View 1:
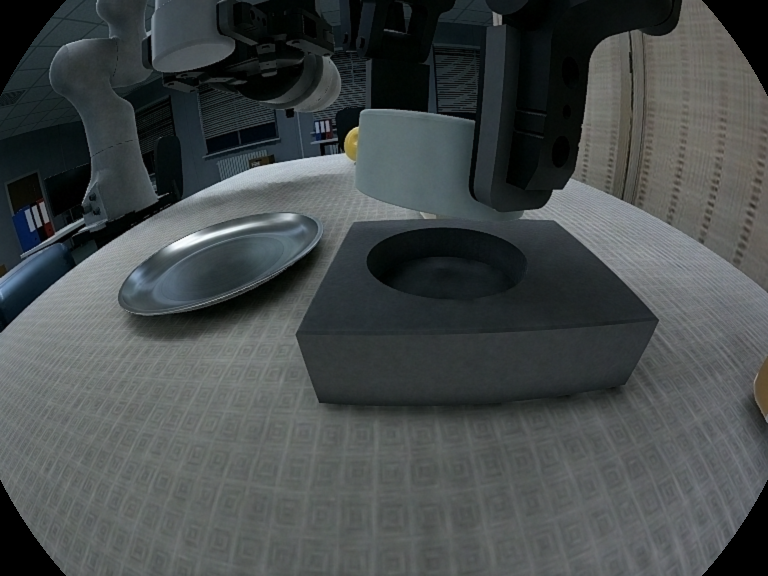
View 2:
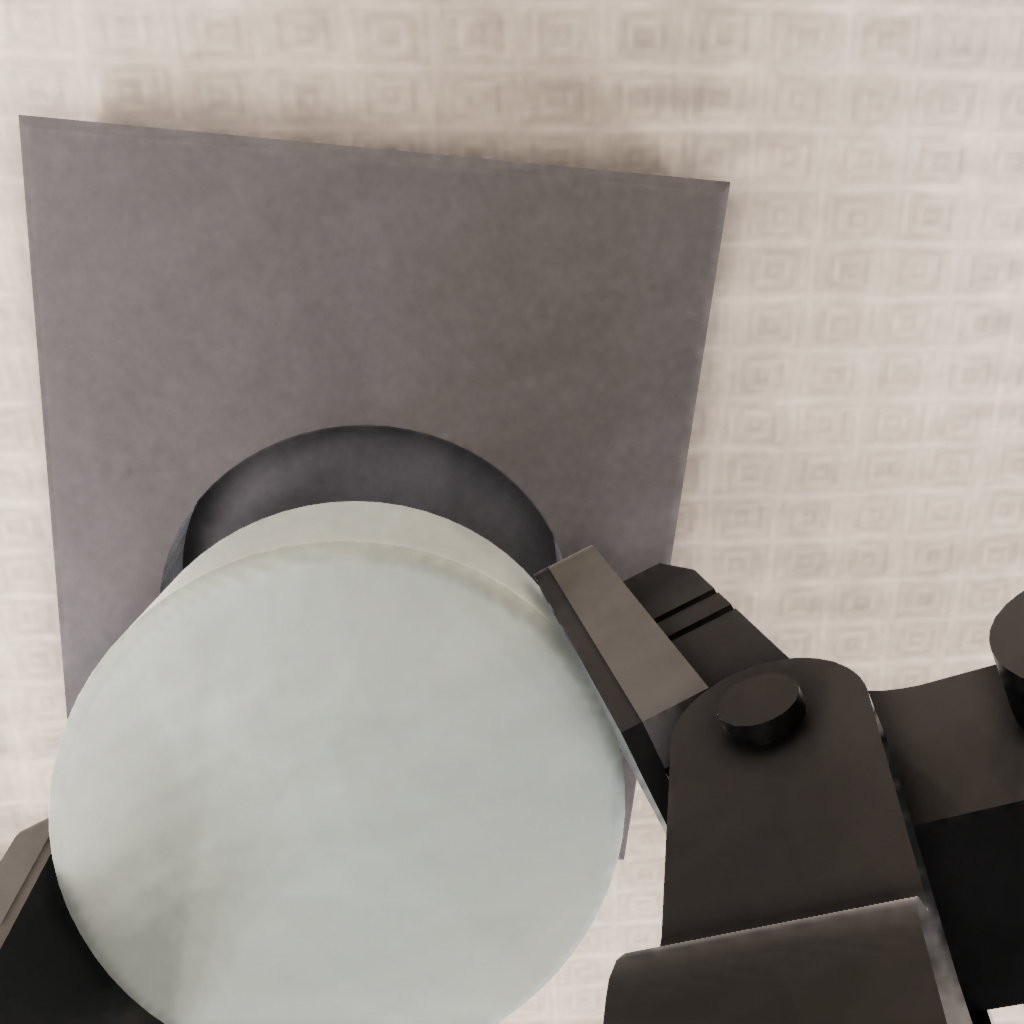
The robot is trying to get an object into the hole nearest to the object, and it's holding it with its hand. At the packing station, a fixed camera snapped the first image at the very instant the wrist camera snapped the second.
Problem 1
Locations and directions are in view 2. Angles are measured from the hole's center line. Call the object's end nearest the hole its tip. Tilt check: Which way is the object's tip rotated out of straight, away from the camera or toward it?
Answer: The tip is rotated 10° away from the camera.
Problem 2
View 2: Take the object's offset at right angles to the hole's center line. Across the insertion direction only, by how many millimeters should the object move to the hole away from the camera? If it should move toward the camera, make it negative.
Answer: -2.6 mm
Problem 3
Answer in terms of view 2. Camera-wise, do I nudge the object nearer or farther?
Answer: nearer
